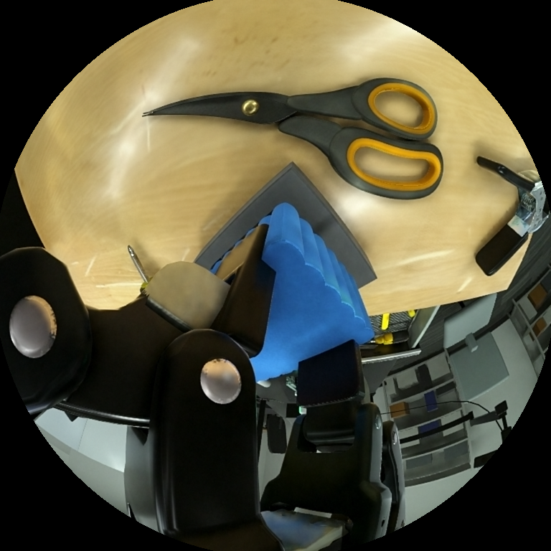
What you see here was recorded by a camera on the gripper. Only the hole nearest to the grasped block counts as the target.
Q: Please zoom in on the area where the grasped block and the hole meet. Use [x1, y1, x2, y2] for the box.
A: [160, 50, 490, 380]
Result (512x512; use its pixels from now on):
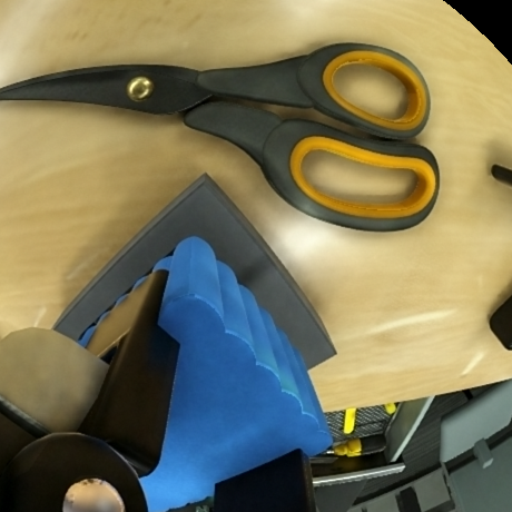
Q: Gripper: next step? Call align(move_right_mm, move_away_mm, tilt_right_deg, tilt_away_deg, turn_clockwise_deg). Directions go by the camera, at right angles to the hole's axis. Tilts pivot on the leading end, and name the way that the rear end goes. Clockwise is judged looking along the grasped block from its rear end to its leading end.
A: align(-0.5, 13.7, -1, 2, 0)
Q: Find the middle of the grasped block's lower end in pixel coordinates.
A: (166, 368)
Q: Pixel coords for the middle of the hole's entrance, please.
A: (170, 338)
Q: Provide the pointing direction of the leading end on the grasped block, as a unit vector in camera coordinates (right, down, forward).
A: [0.06, -0.61, 0.79]
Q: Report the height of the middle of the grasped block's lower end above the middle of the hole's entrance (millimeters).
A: 30.3 mm
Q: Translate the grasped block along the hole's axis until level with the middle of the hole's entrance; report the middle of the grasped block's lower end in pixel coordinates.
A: (176, 309)
